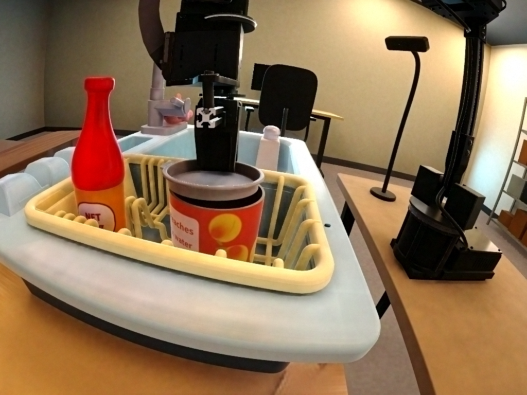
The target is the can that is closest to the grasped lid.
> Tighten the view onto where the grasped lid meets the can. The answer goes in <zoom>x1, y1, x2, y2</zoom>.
<zoom>110, 90, 310, 290</zoom>
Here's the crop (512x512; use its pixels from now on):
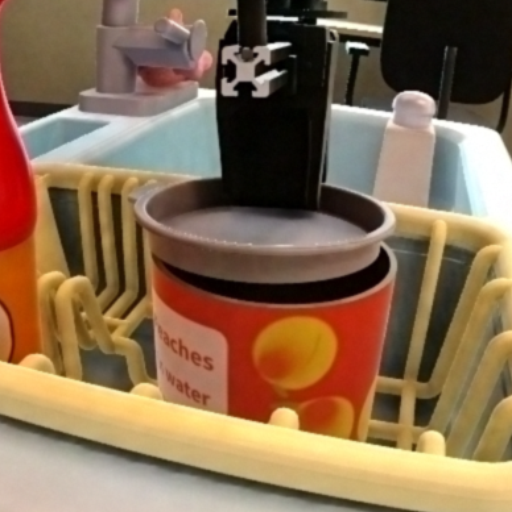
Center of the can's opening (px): [274, 249]
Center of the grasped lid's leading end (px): [263, 238]
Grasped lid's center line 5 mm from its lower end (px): [264, 219]
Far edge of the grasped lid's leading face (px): [267, 207]
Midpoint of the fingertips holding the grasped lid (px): [282, 201]
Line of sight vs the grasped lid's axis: 71°
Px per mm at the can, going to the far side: 1.5
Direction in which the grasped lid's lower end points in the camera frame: [-0.12, 0.93, 0.36]
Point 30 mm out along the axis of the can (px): [284, 135]
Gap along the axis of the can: 3.2 mm
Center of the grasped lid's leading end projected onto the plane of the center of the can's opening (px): [263, 250]
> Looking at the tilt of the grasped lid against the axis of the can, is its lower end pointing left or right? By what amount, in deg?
Right, 1°
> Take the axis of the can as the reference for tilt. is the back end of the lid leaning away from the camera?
yes
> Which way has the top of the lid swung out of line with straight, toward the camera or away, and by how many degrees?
Away from the camera, 4°
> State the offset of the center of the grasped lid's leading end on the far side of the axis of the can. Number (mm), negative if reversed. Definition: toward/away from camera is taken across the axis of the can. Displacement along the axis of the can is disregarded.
-0.8
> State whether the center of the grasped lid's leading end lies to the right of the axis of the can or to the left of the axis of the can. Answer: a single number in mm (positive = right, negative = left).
-2.9
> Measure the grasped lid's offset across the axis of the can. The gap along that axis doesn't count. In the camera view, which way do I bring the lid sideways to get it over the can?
To the right
